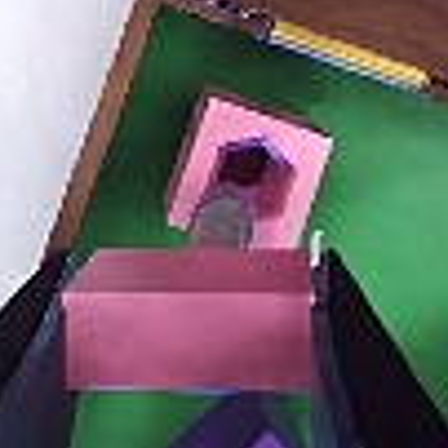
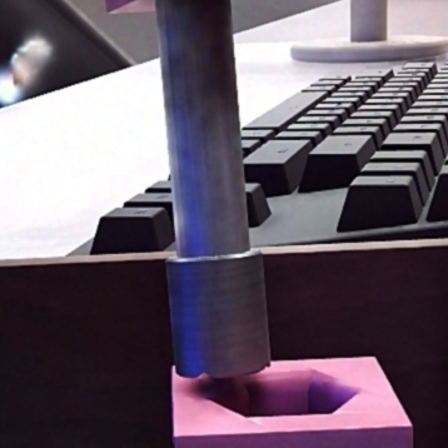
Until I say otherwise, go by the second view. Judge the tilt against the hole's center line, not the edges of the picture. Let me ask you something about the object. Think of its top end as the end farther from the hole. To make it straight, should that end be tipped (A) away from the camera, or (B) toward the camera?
B

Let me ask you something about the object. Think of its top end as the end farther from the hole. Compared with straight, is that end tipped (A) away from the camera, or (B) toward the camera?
A

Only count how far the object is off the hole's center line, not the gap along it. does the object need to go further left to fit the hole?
no

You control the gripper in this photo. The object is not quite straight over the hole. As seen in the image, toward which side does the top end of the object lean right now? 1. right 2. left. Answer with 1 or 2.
2

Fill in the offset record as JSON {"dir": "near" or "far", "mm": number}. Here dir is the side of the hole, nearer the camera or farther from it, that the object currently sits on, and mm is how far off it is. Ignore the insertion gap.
{"dir": "far", "mm": 2.7}

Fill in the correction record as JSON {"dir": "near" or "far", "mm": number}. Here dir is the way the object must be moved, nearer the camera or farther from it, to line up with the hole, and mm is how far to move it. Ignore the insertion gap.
{"dir": "near", "mm": 2.7}

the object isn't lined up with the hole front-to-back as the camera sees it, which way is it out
back, away from the camera
